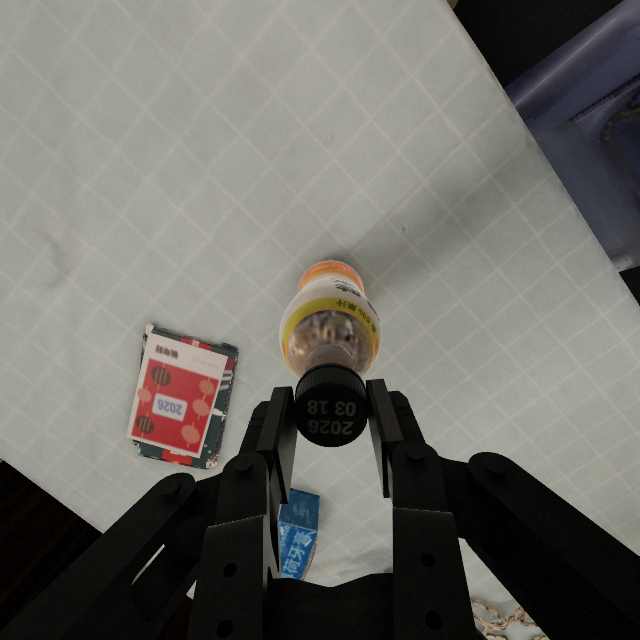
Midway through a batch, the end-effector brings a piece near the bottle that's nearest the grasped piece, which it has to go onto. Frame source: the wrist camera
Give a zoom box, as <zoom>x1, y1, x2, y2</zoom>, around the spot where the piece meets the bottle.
<zoom>250, 320, 390, 460</zoom>
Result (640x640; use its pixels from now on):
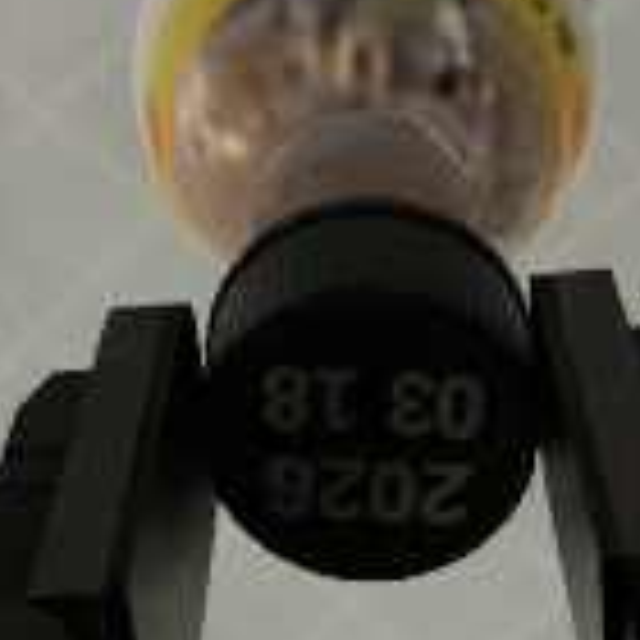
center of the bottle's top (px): (365, 279)
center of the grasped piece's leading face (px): (369, 342)
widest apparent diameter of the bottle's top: 235 px
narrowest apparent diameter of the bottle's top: 210 px
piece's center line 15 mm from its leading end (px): (370, 435)
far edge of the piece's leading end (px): (369, 481)
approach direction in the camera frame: [0.03, -0.30, 0.95]
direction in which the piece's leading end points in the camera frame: [0.03, -0.31, 0.95]
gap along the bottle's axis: 18.5 mm
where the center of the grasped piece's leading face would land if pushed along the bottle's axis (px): (369, 252)
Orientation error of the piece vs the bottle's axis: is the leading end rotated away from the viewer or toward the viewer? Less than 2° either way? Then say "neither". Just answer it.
neither
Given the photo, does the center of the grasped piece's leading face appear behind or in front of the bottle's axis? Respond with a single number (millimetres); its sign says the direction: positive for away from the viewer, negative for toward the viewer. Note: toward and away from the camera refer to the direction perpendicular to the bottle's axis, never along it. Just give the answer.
-3.2
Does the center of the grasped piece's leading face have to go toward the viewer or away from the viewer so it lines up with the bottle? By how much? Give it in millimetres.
away, 3.2 mm
